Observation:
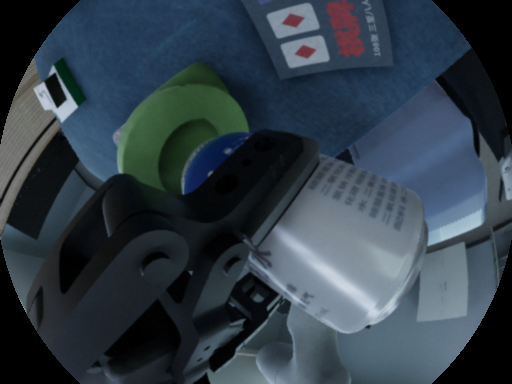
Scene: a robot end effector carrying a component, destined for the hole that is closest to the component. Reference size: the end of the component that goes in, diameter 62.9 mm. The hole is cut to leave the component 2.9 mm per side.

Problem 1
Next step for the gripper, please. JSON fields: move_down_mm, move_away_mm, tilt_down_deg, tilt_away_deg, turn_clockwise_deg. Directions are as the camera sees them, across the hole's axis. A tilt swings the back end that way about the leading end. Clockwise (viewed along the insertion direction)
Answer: {"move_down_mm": -2.7, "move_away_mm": 3.3, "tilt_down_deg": 1, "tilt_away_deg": 2, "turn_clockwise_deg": 0}
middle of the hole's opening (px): (198, 161)
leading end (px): (216, 175)
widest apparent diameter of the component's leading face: 79 px
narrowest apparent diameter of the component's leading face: 58 px
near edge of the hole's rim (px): (164, 142)
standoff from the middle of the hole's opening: 29.7 mm
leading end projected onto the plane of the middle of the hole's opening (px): (193, 163)
